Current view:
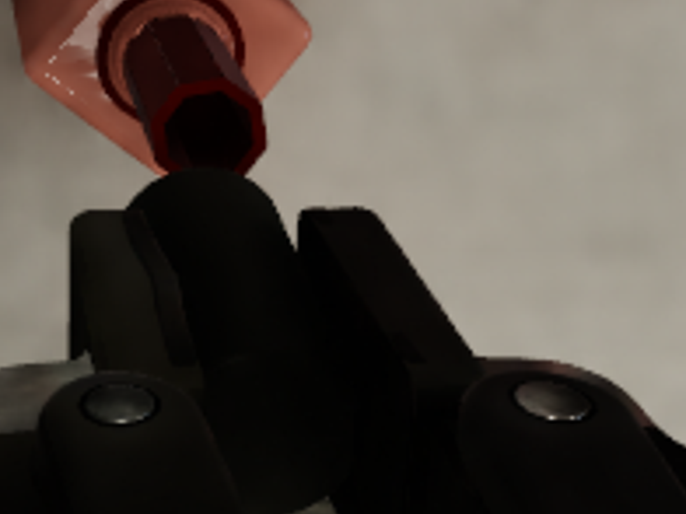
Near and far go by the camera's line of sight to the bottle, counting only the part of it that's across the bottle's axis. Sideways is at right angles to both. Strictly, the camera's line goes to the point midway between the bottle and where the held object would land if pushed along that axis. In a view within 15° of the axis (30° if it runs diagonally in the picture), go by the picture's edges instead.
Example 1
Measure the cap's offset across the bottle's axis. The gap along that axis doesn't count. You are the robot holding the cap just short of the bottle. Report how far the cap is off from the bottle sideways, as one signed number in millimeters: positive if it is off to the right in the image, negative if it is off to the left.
-5.4 mm

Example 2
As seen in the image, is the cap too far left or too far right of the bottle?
Too far left

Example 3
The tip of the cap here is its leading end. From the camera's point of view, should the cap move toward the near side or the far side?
Toward the near side.

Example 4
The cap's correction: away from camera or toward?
Toward the camera.

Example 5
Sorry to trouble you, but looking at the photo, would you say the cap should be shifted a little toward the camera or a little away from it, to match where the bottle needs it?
toward

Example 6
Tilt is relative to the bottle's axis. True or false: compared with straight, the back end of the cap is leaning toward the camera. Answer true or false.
false
